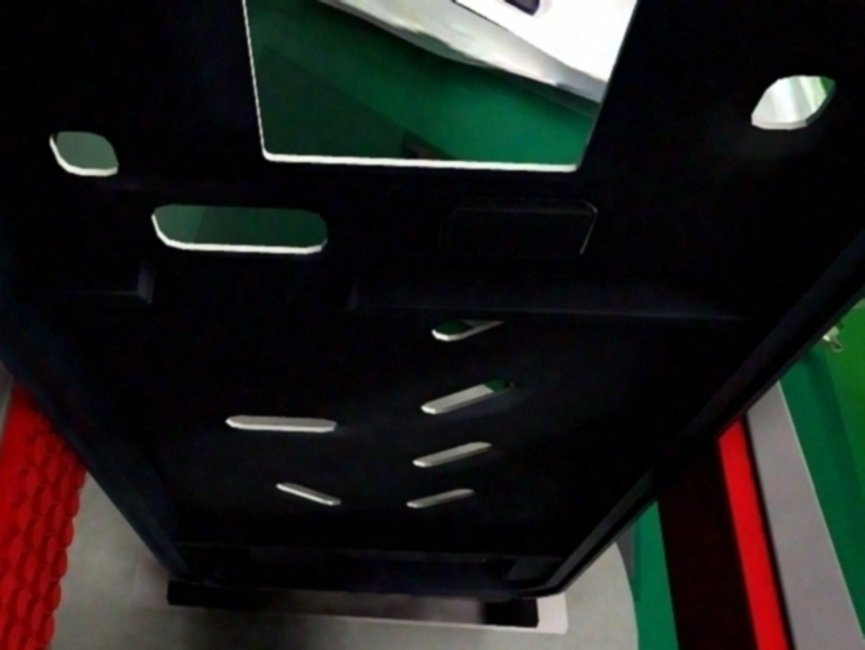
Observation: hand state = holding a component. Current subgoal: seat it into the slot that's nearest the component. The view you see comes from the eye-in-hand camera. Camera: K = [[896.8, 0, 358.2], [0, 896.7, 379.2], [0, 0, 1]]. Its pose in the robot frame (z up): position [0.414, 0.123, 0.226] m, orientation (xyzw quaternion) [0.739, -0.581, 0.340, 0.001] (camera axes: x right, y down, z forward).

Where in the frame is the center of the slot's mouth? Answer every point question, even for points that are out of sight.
(359, 593)
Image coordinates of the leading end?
(366, 573)
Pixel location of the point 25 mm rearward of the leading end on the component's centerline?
(369, 539)
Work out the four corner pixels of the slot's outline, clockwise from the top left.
(171, 555), (535, 582), (539, 628), (165, 604)
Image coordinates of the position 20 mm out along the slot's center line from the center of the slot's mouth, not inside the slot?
(382, 561)
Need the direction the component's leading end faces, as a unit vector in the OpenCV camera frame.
[-0.01, 0.43, 0.90]
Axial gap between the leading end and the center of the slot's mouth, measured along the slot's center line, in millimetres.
7.3 mm
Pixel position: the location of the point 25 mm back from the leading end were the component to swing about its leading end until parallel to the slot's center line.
(398, 529)
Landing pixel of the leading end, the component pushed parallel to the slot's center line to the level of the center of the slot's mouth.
(359, 584)
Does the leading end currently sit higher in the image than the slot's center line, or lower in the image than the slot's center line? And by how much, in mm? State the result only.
1.8 mm higher
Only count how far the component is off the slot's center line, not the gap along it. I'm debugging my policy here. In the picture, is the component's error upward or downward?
Upward
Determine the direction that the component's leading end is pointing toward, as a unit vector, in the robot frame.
[0.09, -0.49, -0.87]
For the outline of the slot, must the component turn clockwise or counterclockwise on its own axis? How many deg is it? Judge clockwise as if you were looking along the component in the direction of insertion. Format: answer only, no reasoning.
1 degree counterclockwise
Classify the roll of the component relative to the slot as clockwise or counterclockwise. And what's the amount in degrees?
1 degree clockwise
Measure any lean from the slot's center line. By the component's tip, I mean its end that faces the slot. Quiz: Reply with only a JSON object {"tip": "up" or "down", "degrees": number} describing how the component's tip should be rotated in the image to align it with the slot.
{"tip": "down", "degrees": 5}
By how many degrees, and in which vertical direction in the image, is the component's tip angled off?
5° up
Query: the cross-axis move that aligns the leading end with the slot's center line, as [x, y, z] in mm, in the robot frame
[-1.8, -0.3, 0.1]
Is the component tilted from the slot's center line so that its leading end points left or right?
Right
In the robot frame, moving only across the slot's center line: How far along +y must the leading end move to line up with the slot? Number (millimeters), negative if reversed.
-0.3
